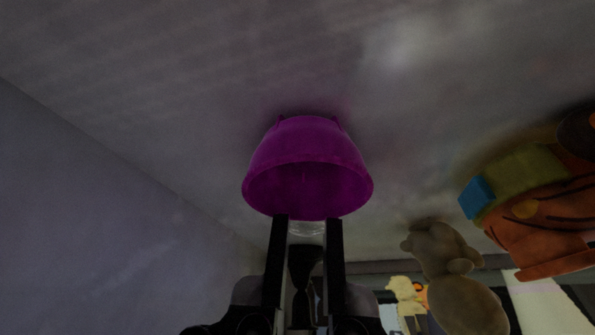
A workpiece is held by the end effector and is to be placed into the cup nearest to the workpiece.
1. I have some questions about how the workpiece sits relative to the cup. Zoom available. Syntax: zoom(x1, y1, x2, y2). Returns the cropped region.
zoom(200, 90, 400, 290)
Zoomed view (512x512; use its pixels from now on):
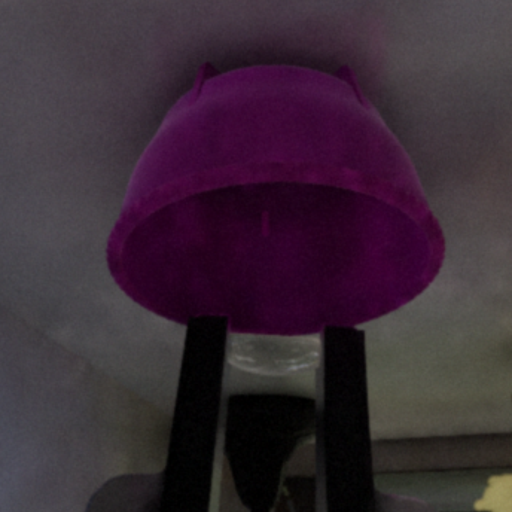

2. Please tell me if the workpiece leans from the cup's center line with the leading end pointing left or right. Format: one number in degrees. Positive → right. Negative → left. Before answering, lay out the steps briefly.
Leading end at (273, 335)
10 mm back along its center line: (271, 388)
If it were straight, that would be at (275, 386)
The difference has a component of 3.9 px left
At about 5.27 px/mm, that's 3.9 / 5.27 = 0.7 mm
Its rear end leans asin(0.7 / 10) = 4° that way, so its leading end points right
Answer: 4

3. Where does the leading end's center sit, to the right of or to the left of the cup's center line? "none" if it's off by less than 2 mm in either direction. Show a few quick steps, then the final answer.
Leading end at (273, 335), cup at (274, 276)
Gap along the axis ≈ 5.0 mm
Pushed straight in, it lands at (273, 311)
Its miss has a component of 2.4 px left
Scale that way ≈ 5.23 px/mm
Offset = 2.4 / 5.23 = 0.5 mm
Answer: none

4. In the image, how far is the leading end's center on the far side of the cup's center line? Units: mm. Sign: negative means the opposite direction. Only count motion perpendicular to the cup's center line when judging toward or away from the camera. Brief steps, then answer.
Leading end at (273, 335), cup at (274, 276)
Gap along the axis ≈ 5.0 mm
Pushed straight in, it lands at (273, 311)
Its miss has a component of 35.6 px to the far side
Scale that way ≈ 2.31 px/mm
Offset = 35.6 / 2.31 = 15.4 mm
Answer: 15.4

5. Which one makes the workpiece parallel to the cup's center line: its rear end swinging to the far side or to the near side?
Near side

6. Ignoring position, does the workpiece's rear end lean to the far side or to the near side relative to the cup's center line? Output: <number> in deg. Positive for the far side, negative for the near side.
22

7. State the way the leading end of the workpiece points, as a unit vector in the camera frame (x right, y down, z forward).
[0.06, -0.97, 0.25]

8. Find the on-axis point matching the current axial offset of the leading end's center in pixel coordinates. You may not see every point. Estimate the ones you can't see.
(275, 301)
